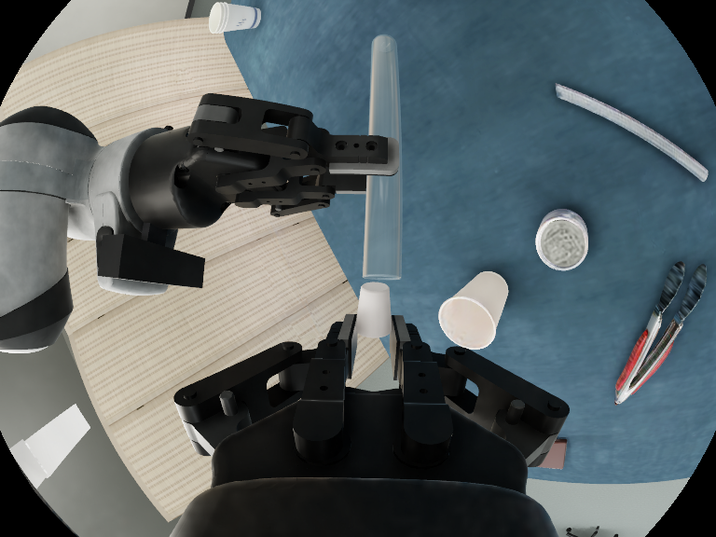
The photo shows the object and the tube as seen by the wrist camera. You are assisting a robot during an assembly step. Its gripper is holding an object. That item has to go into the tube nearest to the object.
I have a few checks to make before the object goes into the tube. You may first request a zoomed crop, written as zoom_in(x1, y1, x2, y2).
zoom_in(320, 260, 420, 360)
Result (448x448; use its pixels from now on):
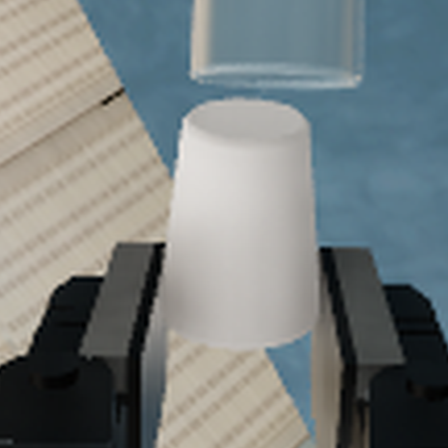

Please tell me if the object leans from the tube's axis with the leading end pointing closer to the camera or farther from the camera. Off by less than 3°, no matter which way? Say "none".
closer
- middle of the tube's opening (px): (276, 81)
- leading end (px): (246, 118)
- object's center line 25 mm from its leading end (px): (239, 302)
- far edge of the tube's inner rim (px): (275, 88)
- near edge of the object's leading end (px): (244, 141)
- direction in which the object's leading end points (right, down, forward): [0.01, -0.96, -0.28]
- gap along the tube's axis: 4.6 mm
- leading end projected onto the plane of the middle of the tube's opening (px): (247, 79)
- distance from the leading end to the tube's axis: 3.8 mm
